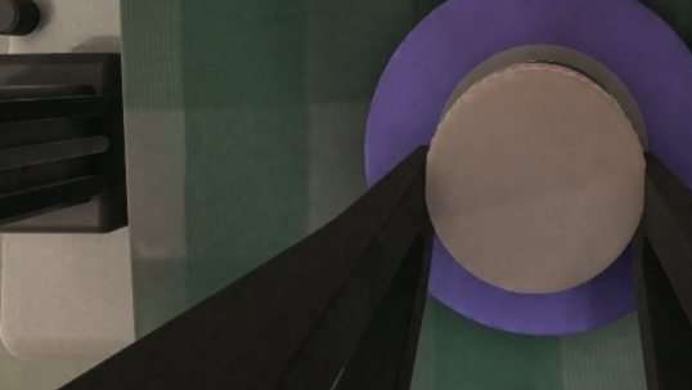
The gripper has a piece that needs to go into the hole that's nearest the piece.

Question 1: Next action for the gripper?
Swing the piece's rear end 4° left and 2° up in the image, pivoting on its leading end. Then push it straight in.
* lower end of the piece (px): [535, 163]
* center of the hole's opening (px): [540, 151]
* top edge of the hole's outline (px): [540, 60]
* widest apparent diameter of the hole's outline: 184 px
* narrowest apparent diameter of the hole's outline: 181 px
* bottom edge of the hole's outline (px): [540, 244]
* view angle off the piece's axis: 11°
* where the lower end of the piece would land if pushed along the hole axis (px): [540, 152]
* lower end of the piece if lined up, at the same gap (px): [535, 162]
